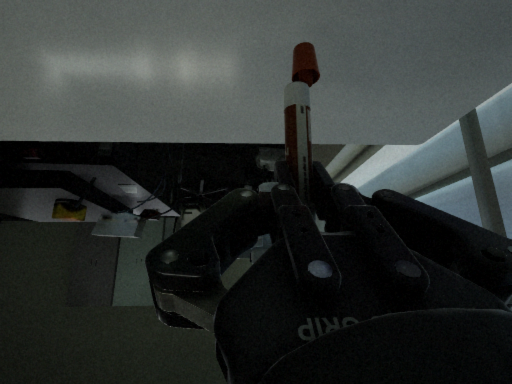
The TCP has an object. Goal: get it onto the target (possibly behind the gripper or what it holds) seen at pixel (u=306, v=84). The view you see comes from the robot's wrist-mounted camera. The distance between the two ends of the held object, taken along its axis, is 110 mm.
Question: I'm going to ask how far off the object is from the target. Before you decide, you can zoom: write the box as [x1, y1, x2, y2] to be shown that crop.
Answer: [250, 40, 350, 140]
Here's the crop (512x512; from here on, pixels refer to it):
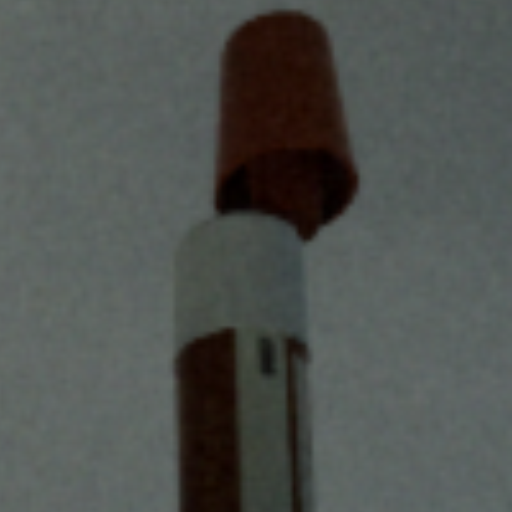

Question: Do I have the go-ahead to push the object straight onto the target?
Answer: Not yet. Move the object 6.8 mm right. Then guide it straight on.

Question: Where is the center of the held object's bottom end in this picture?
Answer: [236, 253]

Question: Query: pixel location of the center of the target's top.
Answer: [287, 230]

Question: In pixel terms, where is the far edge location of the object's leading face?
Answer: [240, 293]

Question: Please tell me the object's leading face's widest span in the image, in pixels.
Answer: 136

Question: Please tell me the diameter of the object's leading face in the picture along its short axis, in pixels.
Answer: 84

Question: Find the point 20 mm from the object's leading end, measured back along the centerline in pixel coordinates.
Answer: [241, 387]

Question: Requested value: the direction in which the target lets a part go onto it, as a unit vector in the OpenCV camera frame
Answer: [-0.01, -0.96, 0.26]

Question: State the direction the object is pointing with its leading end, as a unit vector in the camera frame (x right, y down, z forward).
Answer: [0.01, -0.96, 0.26]

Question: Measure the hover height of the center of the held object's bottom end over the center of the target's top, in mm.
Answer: 2.4

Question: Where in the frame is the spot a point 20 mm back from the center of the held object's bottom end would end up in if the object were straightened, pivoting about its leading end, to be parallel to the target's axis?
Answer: [244, 387]

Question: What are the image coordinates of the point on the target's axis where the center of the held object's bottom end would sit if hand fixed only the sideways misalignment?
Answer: [288, 245]

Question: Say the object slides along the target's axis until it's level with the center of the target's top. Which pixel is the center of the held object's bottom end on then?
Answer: [236, 237]
